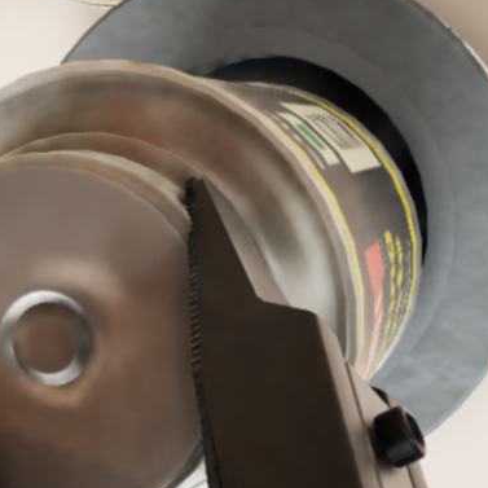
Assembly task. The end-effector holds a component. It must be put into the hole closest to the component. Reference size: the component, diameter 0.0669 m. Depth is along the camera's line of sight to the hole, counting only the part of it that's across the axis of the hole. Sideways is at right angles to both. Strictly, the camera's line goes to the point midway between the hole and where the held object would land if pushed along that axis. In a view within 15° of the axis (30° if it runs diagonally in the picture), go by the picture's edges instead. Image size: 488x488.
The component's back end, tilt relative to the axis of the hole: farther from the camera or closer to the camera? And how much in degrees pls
Closer, 1°
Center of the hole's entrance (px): [253, 226]
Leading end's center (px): [249, 254]
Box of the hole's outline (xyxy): [95, 53, 427, 393]
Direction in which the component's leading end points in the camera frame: [0.29, -0.11, 0.95]
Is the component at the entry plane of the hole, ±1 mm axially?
No
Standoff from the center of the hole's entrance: 6.0 mm
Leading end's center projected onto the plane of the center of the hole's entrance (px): [256, 250]
